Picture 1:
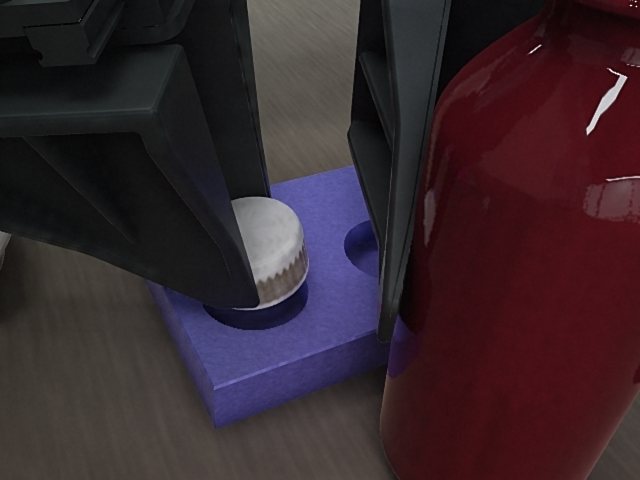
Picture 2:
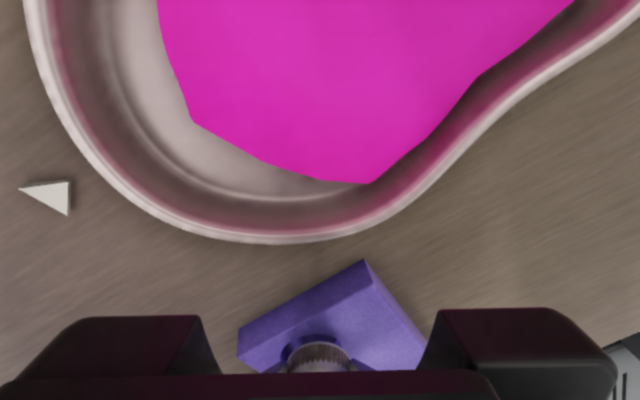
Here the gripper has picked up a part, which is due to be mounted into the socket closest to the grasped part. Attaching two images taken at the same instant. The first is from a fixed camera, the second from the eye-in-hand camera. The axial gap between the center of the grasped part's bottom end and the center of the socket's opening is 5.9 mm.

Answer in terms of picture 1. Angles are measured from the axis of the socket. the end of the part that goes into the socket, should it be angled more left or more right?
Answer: left

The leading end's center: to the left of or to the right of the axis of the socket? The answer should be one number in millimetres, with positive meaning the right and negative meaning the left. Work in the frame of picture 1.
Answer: 0

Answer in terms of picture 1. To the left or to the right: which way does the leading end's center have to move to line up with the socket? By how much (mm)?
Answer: 0 mm

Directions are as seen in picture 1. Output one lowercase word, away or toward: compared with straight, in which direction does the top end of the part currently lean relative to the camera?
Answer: toward

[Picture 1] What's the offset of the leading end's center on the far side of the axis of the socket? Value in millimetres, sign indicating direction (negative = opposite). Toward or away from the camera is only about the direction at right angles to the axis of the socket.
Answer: 2

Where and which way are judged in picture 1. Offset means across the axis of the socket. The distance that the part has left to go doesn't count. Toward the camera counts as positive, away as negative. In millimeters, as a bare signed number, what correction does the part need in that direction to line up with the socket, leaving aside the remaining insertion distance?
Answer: 2

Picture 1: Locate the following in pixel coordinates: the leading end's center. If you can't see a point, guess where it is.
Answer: (255, 269)

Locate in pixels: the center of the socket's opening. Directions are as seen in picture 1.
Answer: (254, 290)

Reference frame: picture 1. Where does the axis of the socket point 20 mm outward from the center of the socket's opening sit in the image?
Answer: (254, 235)

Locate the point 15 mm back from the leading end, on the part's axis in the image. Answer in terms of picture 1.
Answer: (245, 230)

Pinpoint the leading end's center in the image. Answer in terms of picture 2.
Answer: (318, 364)

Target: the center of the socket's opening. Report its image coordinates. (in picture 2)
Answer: (311, 354)

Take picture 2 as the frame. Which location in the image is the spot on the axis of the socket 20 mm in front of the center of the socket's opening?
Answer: (317, 396)

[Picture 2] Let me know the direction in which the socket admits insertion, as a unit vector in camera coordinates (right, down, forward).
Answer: [-0.15, -0.52, 0.84]

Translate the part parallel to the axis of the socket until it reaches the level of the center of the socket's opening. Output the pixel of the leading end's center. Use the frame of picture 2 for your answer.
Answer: (316, 353)

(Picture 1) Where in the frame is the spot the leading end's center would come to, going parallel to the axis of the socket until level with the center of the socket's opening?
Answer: (255, 284)

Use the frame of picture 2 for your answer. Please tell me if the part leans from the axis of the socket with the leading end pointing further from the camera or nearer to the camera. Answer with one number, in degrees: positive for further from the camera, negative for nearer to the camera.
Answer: 9.7
